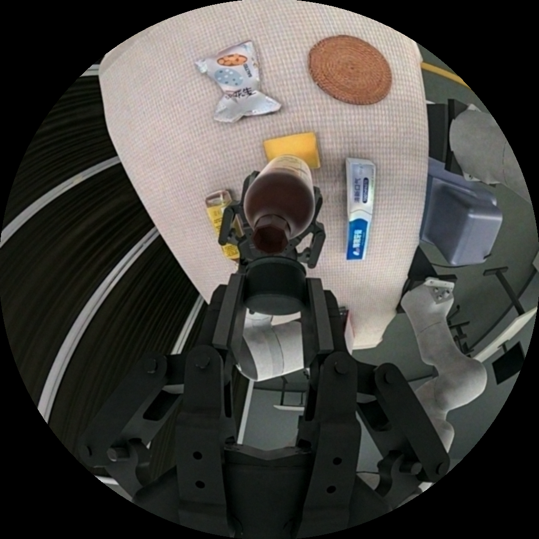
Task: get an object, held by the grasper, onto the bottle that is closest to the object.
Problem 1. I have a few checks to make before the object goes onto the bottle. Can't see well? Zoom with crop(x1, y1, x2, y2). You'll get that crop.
crop(210, 180, 350, 320)
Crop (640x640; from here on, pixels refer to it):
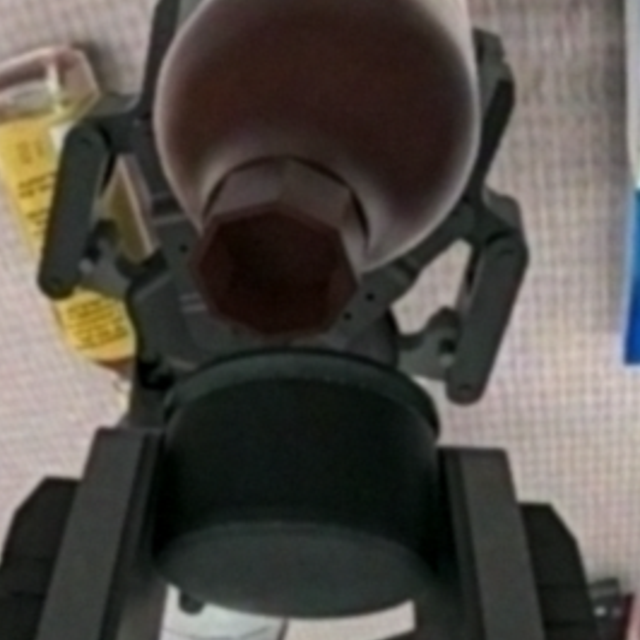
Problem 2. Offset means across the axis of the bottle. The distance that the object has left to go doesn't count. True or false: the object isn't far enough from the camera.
True
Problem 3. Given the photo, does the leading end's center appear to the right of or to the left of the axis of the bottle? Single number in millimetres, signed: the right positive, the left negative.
+7.2
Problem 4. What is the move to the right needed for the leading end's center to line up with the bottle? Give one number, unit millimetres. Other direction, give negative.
-7.2
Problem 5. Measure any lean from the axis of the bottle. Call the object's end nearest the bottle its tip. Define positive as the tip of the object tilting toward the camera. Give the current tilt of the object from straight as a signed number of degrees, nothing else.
15
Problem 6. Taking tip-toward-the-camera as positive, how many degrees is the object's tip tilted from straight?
15 degrees
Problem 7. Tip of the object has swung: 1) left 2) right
1
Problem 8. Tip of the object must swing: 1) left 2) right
2
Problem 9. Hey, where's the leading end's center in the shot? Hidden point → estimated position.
(302, 424)
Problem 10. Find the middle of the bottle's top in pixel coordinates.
(272, 275)
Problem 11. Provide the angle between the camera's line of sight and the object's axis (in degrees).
60
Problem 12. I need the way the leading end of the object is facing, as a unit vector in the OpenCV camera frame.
[0.07, -0.86, 0.51]
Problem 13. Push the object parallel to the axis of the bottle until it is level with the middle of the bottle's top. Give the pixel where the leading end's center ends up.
(327, 271)
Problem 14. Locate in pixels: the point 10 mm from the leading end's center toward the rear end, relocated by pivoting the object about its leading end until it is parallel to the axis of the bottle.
(290, 494)
